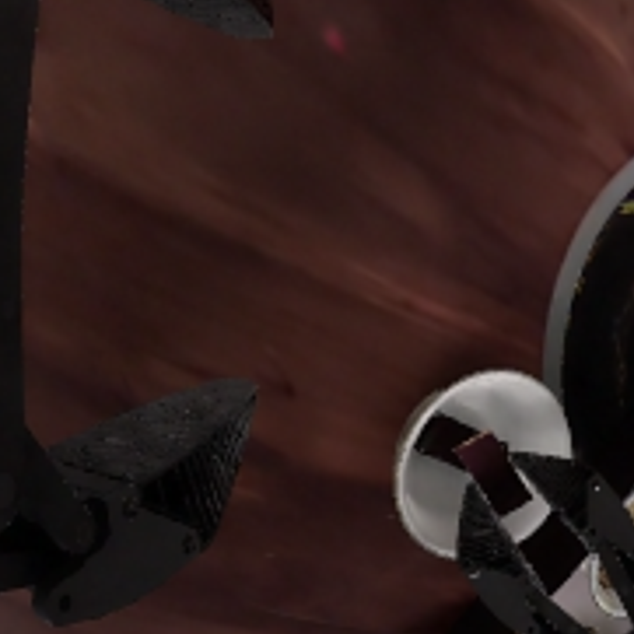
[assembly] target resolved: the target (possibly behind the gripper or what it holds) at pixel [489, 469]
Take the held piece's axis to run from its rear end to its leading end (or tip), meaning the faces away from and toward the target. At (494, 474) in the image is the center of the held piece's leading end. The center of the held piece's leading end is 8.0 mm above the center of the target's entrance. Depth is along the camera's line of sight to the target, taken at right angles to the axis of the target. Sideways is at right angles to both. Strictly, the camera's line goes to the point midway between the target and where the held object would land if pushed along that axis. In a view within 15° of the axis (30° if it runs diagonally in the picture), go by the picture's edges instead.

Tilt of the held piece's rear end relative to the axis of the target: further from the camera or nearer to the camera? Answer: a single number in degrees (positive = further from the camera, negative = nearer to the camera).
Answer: -9
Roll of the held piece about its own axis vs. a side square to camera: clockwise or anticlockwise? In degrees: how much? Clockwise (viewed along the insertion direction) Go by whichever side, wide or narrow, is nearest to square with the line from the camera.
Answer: clockwise, 3 degrees
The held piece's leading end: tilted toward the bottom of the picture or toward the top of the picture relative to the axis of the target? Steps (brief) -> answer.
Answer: Leading end at (494, 474)
10 mm back along its center line: (500, 482)
If it were straight, that would be at (505, 480)
The difference has a component of 4.0 px toward the bottom of the picture
At about 1.91 px/mm, that's 4.0 / 1.91 = 2.1 mm
Its rear end leans asin(2.1 / 10) = 12° that way, so its leading end points toward the top of the picture
=> up
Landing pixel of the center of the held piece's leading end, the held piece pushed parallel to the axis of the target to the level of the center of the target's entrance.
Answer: (486, 469)
